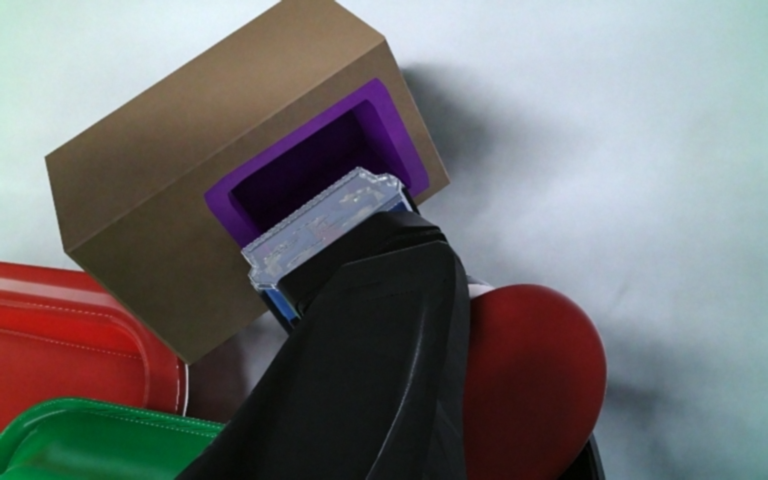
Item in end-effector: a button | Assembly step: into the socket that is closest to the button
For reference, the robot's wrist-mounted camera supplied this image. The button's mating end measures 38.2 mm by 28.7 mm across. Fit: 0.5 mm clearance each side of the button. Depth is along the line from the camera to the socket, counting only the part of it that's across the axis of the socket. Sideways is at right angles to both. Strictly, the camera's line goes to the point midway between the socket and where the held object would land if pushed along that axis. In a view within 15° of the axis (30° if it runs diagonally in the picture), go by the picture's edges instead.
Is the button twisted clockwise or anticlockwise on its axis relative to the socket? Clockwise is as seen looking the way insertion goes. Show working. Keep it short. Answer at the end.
Across its leading end, its midline runs from (272, 295) to (386, 212)
Matched to the socket, that would run from (274, 297) to (384, 210)
So it's rolled about 2° clockwise
=> clockwise

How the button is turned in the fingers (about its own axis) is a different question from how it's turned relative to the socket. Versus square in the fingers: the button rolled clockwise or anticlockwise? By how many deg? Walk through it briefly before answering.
Across its leading end, its midline runs from (272, 295) to (386, 212)
Square in the fingers, that would run from (277, 302) to (381, 205)
So it's rolled about 7° clockwise
=> clockwise, 7 degrees

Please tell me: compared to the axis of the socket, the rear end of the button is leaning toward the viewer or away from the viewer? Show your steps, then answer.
Leading end at (330, 253)
50 mm back along its center line: (435, 346)
If it were straight, that would be at (434, 399)
The difference has a component of 34.9 px toward the viewer
At about 3.38 px/mm, that's 34.9 / 3.38 = 10.3 mm
Its rear end leans asin(10.3 / 50) = 12° that way, so its leading end points away from the viewer
=> toward

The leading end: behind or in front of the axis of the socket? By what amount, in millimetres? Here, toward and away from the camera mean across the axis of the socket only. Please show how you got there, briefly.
Leading end at (330, 253), socket at (325, 189)
Gap along the axis ≈ 9.3 mm
Pushed straight in, it lands at (315, 232)
Its miss has a component of 29.1 px away from the viewer
Scale that way ≈ 3.31 px/mm
Offset = 29.1 / 3.31 = 8.8 mm
=> behind, 8.8 mm

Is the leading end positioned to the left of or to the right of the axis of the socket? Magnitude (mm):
left, 8.1 mm

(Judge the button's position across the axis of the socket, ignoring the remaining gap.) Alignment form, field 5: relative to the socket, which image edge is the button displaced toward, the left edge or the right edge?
Left edge

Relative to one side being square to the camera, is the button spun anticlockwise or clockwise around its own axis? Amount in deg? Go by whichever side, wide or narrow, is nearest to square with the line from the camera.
clockwise, 14 degrees

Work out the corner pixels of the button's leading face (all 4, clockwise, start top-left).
(239, 250), (359, 165), (410, 255), (302, 337)

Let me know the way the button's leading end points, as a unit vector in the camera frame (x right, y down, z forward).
[-0.43, -0.31, 0.85]

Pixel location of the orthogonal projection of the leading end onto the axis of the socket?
(340, 208)
